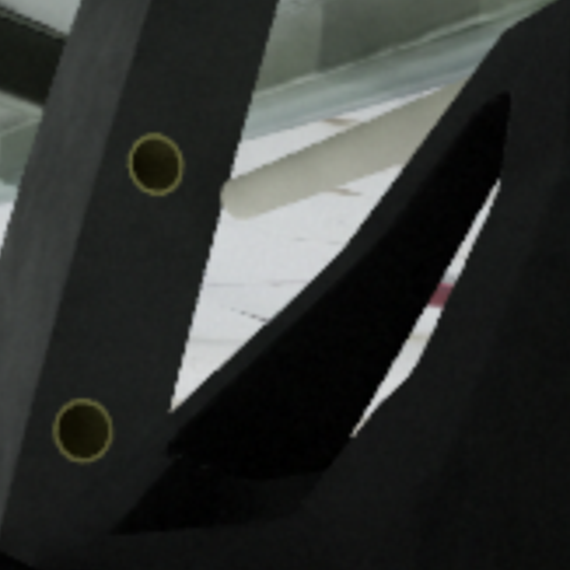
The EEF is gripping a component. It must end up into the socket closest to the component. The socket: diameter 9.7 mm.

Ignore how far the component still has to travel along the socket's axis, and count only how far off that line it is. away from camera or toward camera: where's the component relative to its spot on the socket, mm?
toward camera, 2 mm
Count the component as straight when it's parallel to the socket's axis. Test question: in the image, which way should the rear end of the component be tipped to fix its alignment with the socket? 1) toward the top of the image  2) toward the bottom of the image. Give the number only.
2
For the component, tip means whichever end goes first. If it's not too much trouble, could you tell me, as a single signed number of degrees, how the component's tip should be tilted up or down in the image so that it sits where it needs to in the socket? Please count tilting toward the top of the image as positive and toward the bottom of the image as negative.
+6°
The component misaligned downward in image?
Yes
